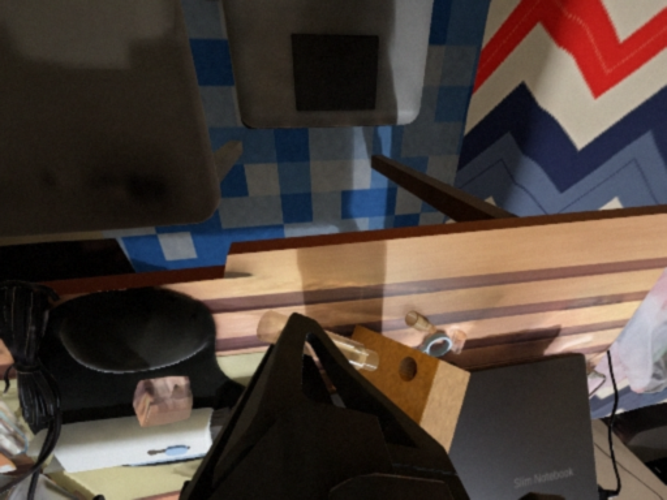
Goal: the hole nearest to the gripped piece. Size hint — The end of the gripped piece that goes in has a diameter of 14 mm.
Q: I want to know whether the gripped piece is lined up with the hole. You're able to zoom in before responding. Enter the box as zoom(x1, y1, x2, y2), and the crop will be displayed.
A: zoom(300, 310, 440, 450)
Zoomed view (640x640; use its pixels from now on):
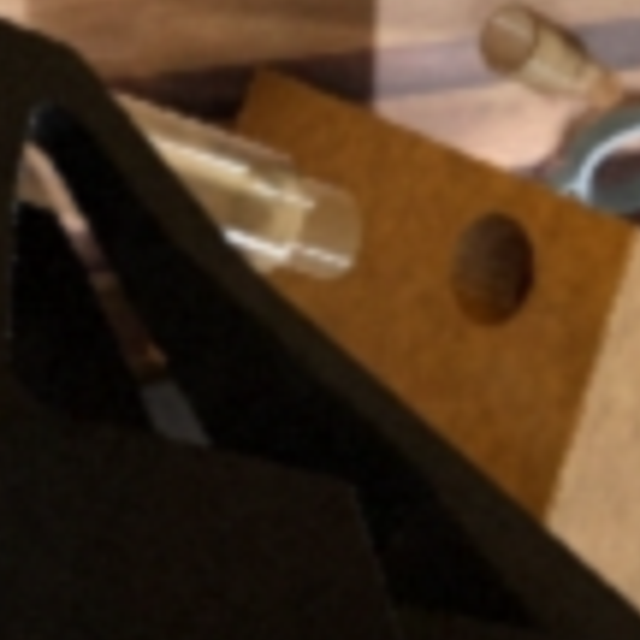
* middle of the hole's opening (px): (491, 268)
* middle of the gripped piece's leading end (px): (331, 234)
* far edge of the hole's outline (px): (452, 253)
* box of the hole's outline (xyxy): [450, 212, 534, 326]
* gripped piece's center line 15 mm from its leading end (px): (240, 202)
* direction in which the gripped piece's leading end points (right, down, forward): [0.79, 0.43, 0.43]
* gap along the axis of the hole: 29.8 mm
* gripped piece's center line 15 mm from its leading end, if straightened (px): (239, 199)
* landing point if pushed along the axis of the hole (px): (494, 296)
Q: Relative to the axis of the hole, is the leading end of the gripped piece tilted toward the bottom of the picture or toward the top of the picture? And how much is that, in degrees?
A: 1.1° up
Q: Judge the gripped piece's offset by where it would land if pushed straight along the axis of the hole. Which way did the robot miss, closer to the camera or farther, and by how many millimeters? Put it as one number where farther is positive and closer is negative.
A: -1.7 mm
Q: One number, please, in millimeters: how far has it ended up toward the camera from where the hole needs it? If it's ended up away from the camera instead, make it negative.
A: +1.7 mm
